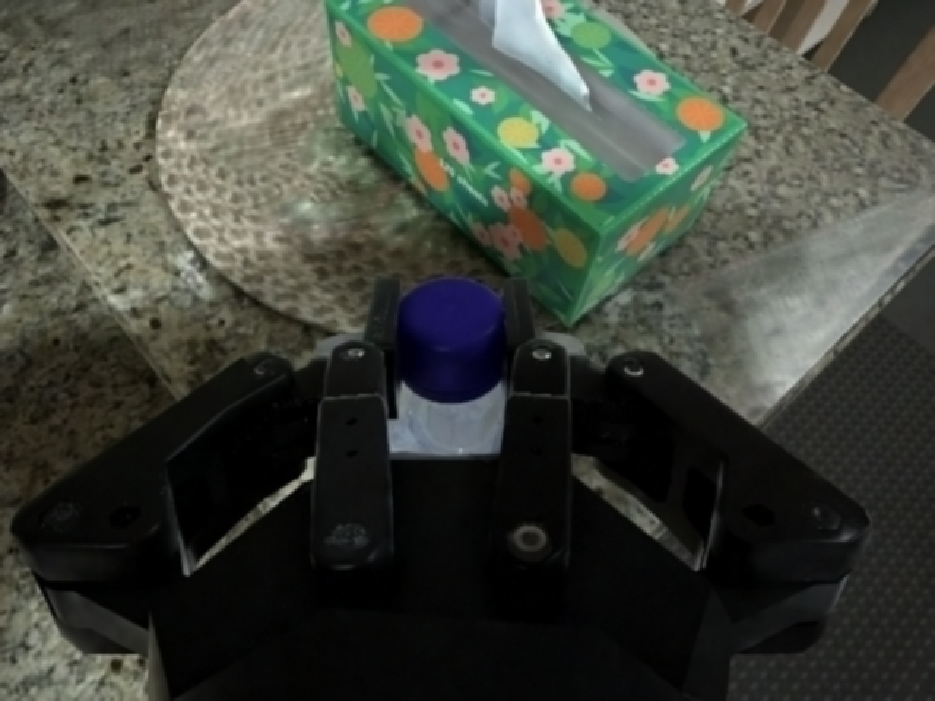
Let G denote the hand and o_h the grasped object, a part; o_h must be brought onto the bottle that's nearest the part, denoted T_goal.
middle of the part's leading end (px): x=452, y=364
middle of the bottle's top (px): x=463, y=388
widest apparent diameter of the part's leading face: 106 px
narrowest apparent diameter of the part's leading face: 76 px
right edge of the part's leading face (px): x=505, y=366
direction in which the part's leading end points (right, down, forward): [0.01, 0.71, 0.70]

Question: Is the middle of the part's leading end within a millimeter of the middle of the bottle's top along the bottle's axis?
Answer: no
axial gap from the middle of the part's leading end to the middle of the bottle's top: 12.7 mm
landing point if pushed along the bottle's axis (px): x=450, y=383
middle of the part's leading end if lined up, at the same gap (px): x=465, y=369

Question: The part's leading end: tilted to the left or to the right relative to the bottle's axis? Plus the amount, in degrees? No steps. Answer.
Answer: 5° right

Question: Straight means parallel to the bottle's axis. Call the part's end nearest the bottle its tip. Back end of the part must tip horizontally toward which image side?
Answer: Right

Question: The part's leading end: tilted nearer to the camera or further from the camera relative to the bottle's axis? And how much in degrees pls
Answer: 17° nearer

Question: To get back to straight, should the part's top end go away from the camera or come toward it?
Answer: Toward
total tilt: 17°
